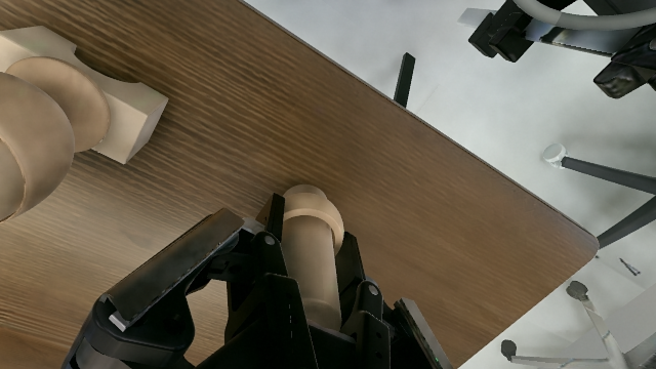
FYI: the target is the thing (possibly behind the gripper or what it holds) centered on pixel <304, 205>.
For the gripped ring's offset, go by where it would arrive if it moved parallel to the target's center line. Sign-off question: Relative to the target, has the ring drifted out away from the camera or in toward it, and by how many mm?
In toward the camera, 1.9 mm
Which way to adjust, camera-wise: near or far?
Far.
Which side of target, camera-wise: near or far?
Near.
